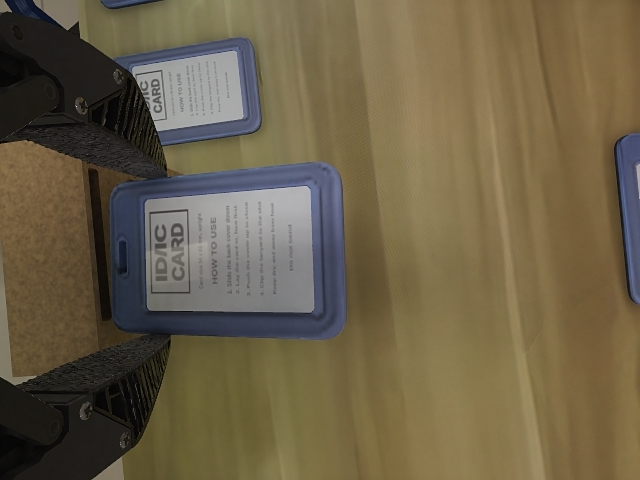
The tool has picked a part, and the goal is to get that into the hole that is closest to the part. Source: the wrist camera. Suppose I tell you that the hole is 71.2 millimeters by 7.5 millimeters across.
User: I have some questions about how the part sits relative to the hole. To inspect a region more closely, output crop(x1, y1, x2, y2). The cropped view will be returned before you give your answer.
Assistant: crop(30, 70, 400, 440)
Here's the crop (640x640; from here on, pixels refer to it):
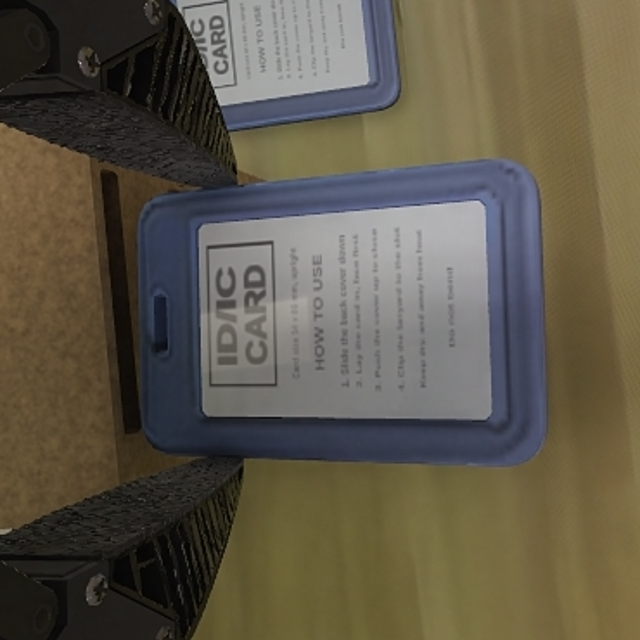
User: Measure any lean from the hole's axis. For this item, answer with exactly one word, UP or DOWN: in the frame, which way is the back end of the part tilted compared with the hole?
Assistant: DOWN
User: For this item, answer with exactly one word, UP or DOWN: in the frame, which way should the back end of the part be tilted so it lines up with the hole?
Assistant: UP
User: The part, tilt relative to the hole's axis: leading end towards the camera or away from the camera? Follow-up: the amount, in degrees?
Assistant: 12 deg away
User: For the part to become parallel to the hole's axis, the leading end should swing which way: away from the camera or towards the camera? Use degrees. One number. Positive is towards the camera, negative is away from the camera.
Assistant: 12
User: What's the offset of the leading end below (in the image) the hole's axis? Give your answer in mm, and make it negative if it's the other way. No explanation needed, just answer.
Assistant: 7
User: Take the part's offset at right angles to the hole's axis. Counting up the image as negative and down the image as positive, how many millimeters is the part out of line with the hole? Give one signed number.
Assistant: +7 mm
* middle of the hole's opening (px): (120, 301)
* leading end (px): (143, 324)
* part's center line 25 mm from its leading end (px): (221, 321)
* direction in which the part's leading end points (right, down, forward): [-0.95, 0.04, 0.31]
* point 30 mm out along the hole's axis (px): (227, 289)
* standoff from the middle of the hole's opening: 6 mm
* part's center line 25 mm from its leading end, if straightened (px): (232, 314)
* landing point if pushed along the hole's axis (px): (123, 326)
